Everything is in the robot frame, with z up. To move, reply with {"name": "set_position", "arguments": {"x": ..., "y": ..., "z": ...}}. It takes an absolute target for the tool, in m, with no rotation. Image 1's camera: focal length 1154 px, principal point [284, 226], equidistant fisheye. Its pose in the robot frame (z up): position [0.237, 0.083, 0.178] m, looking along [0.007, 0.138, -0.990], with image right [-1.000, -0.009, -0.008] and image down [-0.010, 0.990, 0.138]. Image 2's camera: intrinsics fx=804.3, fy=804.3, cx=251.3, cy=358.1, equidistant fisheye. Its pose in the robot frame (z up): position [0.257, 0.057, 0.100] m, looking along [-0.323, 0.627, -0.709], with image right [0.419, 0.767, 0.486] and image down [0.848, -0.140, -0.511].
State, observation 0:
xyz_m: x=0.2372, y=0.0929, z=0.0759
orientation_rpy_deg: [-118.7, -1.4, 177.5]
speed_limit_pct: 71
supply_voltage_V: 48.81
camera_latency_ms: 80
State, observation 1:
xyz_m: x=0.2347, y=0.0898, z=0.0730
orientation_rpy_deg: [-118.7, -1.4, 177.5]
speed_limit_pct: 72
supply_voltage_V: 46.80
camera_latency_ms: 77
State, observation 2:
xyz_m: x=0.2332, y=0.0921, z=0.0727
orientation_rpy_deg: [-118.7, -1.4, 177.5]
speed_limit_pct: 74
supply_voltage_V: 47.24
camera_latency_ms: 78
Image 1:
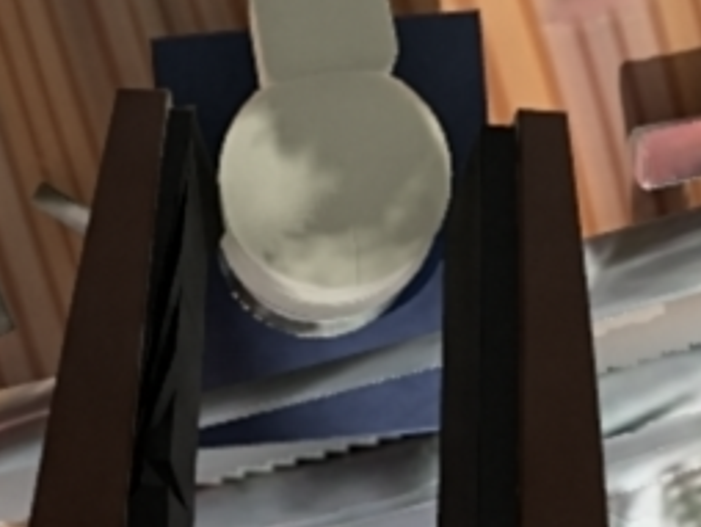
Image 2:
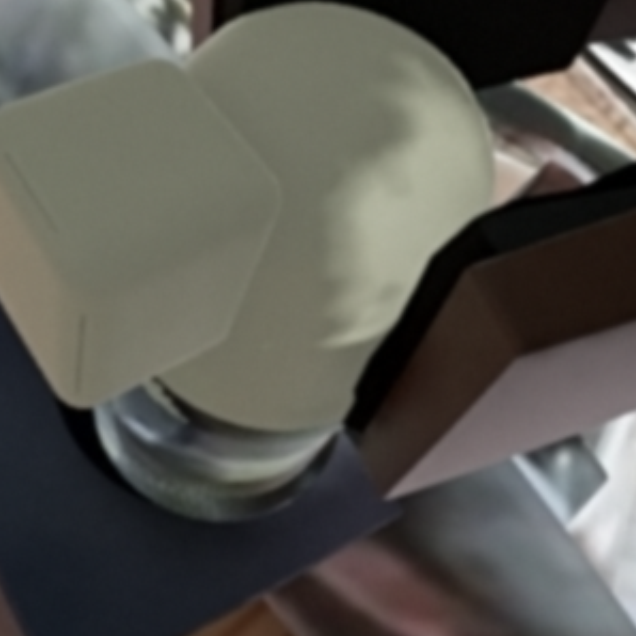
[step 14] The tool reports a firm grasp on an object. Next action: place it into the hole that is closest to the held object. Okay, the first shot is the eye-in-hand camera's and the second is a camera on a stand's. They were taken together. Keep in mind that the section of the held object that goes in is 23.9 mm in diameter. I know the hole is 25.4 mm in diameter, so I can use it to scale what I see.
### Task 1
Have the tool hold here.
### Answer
{"name": "set_position", "arguments": {"x": 0.2332, "y": 0.0921, "z": 0.0727}}

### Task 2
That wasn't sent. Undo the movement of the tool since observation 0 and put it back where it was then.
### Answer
{"name": "set_position", "arguments": {"x": 0.2372, "y": 0.0929, "z": 0.0759}}
